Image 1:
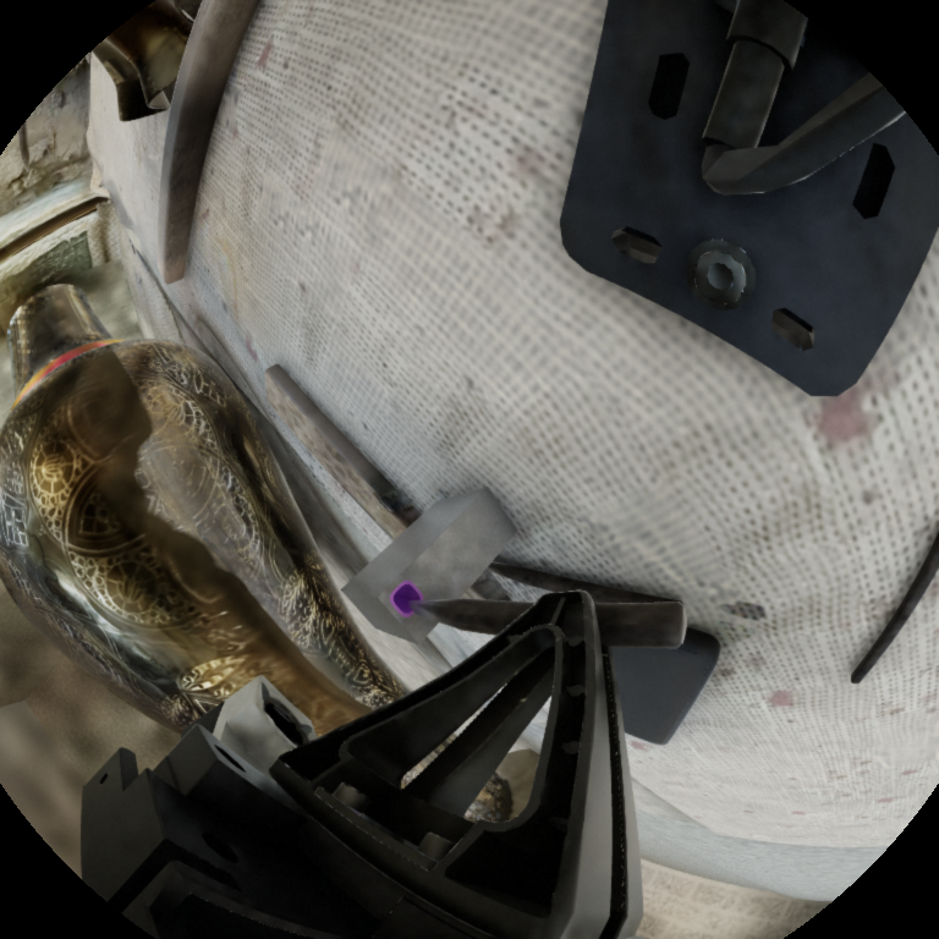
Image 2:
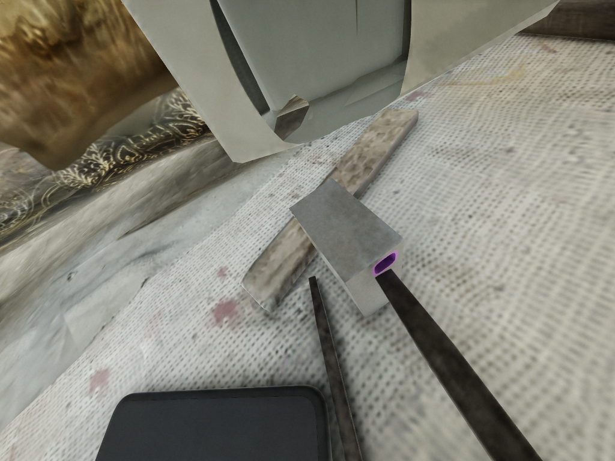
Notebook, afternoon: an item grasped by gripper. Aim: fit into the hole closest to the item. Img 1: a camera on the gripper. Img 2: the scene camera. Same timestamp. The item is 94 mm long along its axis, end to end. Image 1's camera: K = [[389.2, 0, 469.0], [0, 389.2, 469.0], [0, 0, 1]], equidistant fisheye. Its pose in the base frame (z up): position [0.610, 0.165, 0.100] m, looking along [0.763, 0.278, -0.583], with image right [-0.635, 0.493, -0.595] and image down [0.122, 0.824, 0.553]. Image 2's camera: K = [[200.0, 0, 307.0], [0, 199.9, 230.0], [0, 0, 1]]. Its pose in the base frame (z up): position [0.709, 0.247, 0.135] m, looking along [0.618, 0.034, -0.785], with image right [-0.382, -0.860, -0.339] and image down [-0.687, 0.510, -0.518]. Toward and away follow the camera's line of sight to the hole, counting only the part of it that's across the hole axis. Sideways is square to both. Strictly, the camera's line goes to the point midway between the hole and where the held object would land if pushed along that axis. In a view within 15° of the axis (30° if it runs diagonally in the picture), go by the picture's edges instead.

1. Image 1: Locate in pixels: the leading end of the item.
(413, 607)
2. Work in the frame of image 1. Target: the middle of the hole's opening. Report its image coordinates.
(407, 598)
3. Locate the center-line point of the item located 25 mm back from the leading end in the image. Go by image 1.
(460, 613)
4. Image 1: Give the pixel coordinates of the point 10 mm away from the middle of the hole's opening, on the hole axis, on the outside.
(419, 600)
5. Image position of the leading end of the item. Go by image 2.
(382, 273)
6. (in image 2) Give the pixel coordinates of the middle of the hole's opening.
(385, 263)
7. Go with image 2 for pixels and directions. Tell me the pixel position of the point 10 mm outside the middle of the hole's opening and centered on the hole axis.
(405, 284)
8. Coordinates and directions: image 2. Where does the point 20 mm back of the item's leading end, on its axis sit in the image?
(422, 328)
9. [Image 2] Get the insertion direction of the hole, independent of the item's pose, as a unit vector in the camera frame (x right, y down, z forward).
[-0.48, -0.63, 0.62]
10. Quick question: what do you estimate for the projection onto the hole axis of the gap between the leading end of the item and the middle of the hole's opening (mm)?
3
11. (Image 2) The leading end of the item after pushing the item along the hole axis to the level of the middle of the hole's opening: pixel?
(377, 267)
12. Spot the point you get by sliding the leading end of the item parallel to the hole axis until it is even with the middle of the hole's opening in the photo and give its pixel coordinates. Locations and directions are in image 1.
(410, 607)
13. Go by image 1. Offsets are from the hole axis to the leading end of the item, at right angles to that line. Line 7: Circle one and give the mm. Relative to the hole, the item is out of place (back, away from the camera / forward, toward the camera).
Back, away from the camera, 2 mm
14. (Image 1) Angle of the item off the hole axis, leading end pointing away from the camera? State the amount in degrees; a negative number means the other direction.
-9
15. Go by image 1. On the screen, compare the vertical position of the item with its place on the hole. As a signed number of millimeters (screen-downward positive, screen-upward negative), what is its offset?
+3 mm
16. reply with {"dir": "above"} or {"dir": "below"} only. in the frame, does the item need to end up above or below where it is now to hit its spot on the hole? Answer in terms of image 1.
{"dir": "above"}
